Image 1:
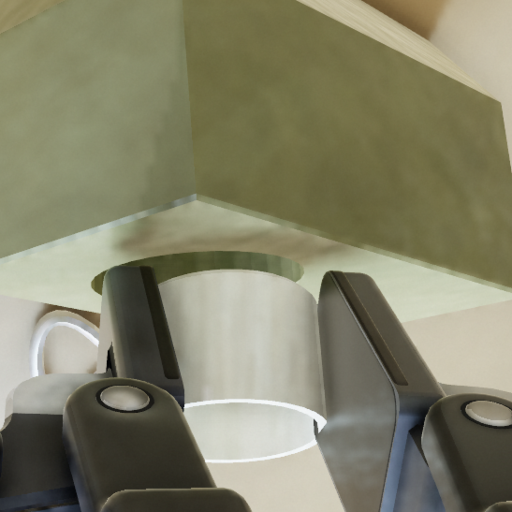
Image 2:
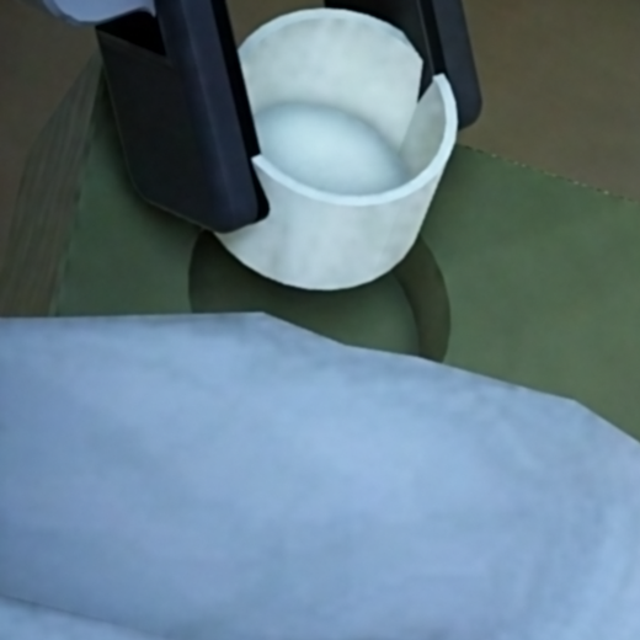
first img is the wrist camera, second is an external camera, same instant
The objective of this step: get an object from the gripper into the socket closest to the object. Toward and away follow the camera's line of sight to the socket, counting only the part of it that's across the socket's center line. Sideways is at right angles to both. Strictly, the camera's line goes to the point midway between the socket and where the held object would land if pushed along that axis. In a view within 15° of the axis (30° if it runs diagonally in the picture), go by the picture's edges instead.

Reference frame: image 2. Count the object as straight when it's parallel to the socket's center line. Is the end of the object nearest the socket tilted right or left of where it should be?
right

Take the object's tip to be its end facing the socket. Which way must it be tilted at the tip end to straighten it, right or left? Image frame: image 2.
left

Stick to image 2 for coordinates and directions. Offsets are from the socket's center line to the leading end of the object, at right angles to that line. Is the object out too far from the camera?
Yes

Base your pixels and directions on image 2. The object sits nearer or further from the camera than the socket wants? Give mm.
Further, 5.5 mm.

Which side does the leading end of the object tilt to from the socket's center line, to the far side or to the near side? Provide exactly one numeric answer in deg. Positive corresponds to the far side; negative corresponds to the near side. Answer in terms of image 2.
-1

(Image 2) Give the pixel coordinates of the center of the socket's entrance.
(321, 300)

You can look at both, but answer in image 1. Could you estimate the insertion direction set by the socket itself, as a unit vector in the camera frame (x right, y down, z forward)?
[-0.04, -0.95, 0.30]

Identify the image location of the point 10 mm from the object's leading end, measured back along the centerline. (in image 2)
(326, 148)

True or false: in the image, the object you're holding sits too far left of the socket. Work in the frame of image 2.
True

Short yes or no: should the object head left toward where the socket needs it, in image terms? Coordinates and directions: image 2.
No

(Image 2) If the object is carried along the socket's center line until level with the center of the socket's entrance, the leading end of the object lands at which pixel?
(290, 219)

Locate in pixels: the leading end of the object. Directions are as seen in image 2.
(309, 196)

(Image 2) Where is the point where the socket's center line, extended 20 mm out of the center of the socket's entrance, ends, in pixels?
(382, 231)

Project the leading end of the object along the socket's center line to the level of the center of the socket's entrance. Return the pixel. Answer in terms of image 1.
(219, 261)

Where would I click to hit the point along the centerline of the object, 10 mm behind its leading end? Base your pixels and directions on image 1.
(227, 373)

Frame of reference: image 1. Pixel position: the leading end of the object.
(223, 306)

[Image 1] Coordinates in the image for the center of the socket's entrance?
(196, 280)

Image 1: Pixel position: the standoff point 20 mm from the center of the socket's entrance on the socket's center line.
(206, 413)

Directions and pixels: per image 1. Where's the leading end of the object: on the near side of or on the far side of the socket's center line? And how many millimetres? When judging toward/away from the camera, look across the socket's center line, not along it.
9.7 mm to the near side
